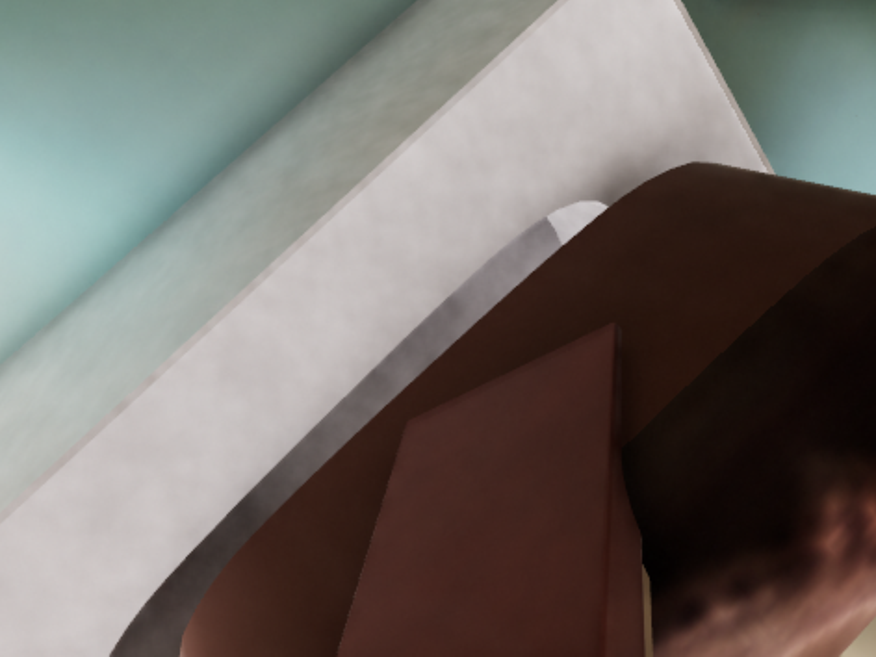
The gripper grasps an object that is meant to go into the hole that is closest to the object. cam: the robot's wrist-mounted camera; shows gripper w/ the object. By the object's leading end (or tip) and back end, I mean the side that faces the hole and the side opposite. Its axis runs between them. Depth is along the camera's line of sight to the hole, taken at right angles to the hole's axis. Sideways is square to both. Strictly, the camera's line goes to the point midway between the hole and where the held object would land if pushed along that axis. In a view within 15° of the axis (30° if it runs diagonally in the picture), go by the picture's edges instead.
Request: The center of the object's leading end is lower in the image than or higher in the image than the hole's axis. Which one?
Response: higher

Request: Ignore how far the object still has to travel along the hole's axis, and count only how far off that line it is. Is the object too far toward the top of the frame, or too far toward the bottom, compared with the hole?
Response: Too far toward the top

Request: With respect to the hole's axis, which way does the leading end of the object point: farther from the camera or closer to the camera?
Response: farther
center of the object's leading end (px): (508,451)
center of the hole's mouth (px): (411,482)
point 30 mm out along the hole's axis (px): (554,605)
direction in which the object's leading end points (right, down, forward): [-0.38, -0.15, 0.91]
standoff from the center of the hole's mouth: 11 mm
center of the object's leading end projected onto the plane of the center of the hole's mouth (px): (458,416)
